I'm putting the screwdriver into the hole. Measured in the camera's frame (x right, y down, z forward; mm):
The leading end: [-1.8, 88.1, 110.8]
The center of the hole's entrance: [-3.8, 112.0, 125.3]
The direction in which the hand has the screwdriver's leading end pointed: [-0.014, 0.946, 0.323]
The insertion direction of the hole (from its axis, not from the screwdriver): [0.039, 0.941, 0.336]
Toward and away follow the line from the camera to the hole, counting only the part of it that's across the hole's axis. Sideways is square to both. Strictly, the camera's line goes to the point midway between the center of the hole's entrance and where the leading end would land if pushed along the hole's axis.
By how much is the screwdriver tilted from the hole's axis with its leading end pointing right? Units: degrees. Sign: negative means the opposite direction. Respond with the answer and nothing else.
-3

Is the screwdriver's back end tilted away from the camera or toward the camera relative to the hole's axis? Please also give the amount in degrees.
0°

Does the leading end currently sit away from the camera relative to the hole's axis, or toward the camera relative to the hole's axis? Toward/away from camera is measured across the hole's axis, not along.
Toward

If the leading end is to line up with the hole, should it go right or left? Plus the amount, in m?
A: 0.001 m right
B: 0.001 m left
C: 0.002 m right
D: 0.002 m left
D
